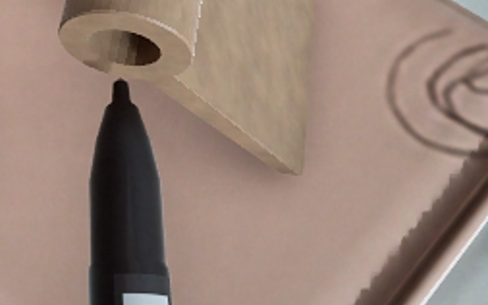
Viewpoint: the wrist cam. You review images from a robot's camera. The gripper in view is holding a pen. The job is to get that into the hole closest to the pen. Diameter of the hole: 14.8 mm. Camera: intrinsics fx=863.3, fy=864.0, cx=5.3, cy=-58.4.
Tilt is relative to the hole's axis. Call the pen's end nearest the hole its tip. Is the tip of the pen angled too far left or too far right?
Too far left
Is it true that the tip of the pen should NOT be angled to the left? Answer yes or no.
yes
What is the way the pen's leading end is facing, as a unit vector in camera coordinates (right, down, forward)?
[0.03, -0.86, 0.50]
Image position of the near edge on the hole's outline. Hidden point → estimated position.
(127, 31)
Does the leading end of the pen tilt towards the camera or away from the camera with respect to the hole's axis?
Towards
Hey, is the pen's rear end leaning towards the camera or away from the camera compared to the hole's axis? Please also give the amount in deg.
3 degrees away
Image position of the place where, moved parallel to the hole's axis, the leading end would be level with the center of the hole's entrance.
(122, 63)
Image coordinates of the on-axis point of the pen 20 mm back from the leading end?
(124, 173)
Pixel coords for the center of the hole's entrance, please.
(124, 48)
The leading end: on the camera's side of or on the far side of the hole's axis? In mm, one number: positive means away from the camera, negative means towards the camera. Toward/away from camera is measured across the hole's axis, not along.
6.7
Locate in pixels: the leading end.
(120, 77)
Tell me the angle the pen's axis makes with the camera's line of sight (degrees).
69
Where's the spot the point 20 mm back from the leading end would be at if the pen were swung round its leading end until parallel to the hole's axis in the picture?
(102, 169)
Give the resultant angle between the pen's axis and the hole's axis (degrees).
13
